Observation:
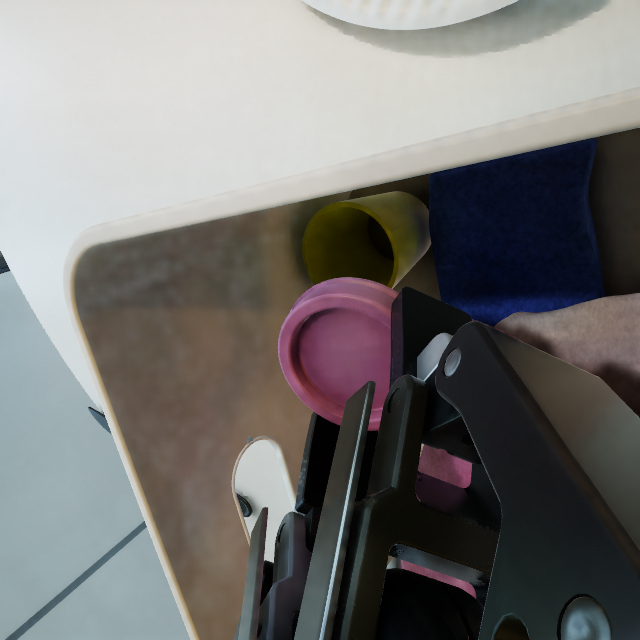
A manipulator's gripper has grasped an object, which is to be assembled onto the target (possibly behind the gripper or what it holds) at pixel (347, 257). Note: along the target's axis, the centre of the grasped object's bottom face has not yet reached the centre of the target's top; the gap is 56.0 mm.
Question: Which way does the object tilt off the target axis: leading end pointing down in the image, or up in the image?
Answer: Up
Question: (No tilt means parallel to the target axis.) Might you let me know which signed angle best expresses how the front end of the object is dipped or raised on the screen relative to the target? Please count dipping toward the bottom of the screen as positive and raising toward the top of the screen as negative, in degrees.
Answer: -5°
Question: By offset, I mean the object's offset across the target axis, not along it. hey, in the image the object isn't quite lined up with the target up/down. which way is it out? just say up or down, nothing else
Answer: down
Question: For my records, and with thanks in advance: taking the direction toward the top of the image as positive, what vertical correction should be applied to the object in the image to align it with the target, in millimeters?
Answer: +9.5 mm
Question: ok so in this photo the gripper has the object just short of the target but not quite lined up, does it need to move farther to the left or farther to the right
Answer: farther to the left
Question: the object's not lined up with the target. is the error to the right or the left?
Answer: to the right
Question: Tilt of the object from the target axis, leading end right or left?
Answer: Left
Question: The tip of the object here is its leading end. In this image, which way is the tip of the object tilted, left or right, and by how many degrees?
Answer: Left, 8 degrees
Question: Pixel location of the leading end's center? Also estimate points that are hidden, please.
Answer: (359, 351)
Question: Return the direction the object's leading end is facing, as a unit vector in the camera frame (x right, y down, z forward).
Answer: [0.37, -0.46, 0.80]
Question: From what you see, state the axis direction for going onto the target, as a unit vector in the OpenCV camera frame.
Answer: [0.51, -0.36, 0.79]
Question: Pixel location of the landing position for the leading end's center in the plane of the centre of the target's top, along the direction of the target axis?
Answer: (422, 293)
